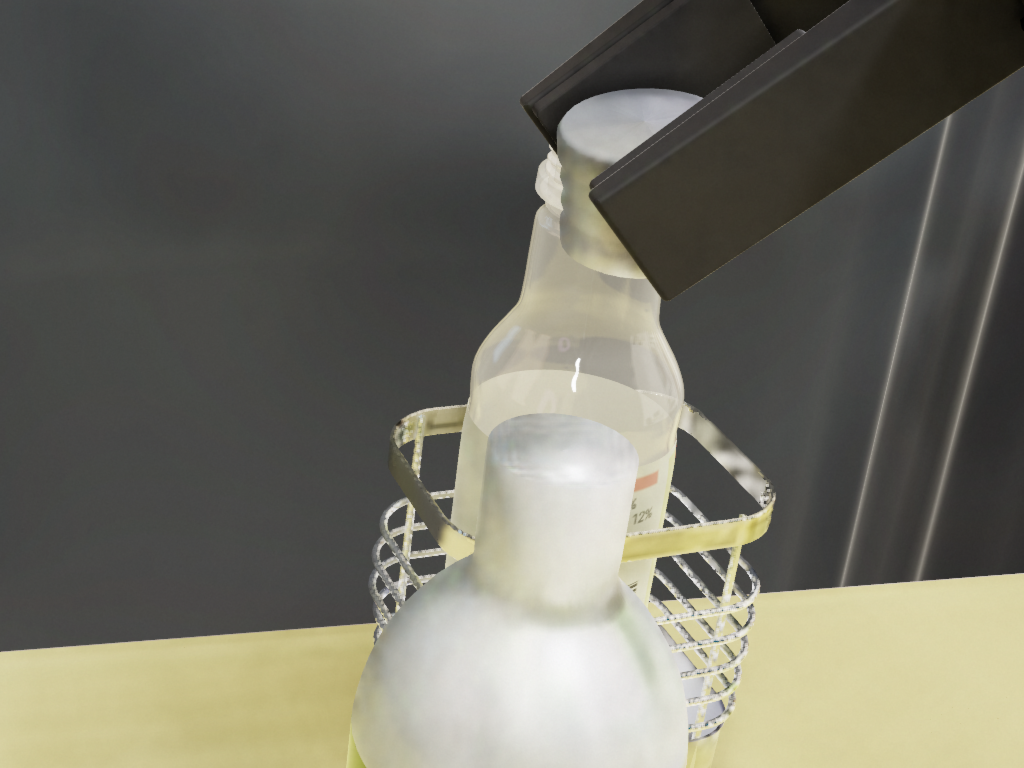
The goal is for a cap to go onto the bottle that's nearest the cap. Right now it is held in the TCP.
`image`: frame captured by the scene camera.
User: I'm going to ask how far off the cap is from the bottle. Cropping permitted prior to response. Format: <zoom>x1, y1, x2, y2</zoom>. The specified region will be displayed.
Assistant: <zoom>260, 0, 880, 620</zoom>
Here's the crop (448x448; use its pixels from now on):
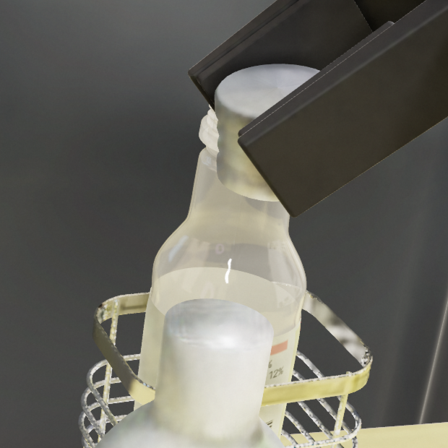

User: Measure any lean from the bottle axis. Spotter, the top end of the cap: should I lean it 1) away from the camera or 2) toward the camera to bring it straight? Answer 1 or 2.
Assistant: 1

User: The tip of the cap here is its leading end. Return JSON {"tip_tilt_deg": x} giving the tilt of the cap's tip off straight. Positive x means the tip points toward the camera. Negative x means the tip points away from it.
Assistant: {"tip_tilt_deg": -6.7}

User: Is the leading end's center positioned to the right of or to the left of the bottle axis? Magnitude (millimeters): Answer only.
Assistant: 8.1 mm right

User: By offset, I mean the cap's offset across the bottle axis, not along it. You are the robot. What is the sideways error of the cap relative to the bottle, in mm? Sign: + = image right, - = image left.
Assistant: +8.1 mm

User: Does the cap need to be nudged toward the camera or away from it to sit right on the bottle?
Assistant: Toward it

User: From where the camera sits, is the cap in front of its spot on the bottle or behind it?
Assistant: behind

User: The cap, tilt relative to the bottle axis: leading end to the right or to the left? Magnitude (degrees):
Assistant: 8.6° right

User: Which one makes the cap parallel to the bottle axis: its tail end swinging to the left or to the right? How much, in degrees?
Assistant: 8.6° right

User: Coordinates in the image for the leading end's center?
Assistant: (277, 174)

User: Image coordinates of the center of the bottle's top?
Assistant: (219, 325)

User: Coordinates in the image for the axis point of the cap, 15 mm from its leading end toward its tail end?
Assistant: (277, 117)

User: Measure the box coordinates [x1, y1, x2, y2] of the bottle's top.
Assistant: [164, 298, 274, 354]

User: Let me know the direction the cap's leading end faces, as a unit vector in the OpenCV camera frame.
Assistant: [0.04, 0.84, 0.55]

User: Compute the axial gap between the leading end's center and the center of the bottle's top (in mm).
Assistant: 37.8

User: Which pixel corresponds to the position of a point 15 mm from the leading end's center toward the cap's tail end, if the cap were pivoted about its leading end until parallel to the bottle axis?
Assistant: (287, 114)

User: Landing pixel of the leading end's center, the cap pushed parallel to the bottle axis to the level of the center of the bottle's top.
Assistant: (254, 312)
